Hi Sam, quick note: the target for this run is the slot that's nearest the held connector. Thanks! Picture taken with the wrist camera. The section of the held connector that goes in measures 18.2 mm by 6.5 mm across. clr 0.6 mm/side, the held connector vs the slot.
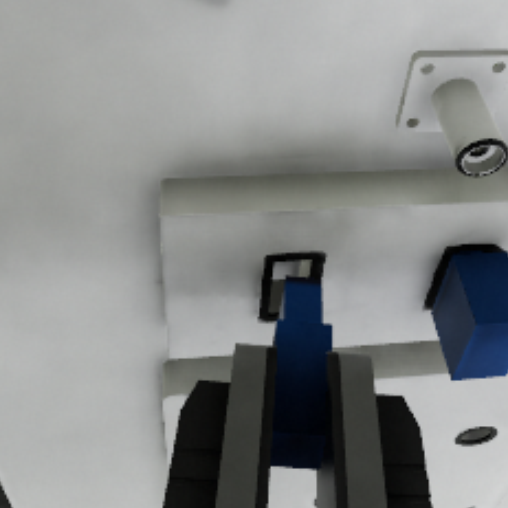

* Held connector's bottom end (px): [297, 310]
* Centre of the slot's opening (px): [289, 289]
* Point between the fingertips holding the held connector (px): [296, 422]
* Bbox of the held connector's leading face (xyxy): [274, 275, 322, 342]
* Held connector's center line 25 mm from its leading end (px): [295, 446]
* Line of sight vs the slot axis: 58 degrees
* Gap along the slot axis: 0.0090 m
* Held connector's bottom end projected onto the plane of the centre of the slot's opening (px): [291, 268]
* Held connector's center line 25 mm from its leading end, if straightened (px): [317, 455]

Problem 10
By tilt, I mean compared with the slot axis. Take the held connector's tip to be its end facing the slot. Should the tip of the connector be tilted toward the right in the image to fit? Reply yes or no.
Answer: no

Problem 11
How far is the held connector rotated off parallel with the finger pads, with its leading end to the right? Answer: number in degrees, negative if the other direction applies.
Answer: 0

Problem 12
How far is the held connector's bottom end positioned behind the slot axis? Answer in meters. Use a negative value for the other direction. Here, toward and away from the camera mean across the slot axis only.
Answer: -0.0073

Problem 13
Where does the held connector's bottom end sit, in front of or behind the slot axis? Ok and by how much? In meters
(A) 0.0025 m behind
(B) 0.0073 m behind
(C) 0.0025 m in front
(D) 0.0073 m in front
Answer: D

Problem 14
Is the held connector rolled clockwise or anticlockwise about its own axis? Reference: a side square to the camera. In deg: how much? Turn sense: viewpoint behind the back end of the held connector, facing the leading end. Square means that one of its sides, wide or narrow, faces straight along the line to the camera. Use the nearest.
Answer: Clockwise, 6 degrees

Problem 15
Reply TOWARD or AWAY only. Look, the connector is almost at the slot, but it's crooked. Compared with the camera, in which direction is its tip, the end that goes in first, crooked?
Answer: AWAY
